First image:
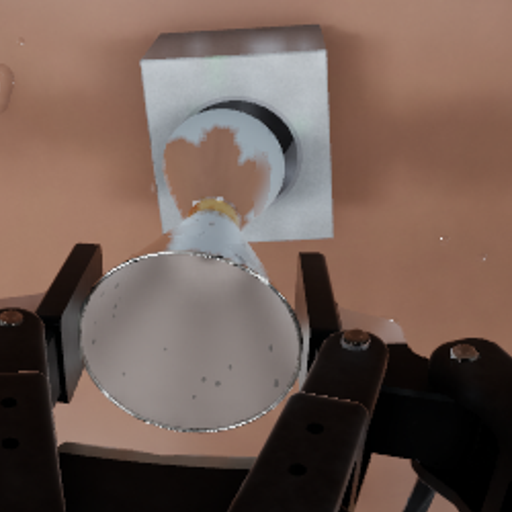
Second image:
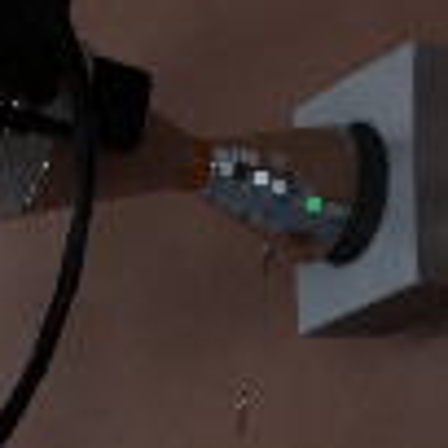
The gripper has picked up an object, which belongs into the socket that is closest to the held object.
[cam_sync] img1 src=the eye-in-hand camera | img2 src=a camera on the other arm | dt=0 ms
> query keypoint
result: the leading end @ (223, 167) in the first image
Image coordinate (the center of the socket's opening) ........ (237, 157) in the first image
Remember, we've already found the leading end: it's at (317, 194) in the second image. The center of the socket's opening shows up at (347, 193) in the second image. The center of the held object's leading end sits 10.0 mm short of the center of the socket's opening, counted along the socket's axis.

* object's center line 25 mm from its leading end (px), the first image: (218, 192)
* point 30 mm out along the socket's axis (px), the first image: (231, 193)
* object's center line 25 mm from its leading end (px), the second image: (260, 180)
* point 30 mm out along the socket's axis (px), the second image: (278, 186)
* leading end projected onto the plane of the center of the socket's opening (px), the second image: (340, 196)
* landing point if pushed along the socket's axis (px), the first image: (225, 156)

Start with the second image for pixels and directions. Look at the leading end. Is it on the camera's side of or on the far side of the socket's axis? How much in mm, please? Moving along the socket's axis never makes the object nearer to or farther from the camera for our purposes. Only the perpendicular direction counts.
4.2 mm to the far side

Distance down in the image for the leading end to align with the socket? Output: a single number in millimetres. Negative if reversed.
-1.1

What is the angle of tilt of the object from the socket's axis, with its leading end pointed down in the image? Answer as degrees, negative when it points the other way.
5.5

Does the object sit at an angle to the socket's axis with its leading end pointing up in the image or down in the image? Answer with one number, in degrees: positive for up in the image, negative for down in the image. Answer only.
-5.5
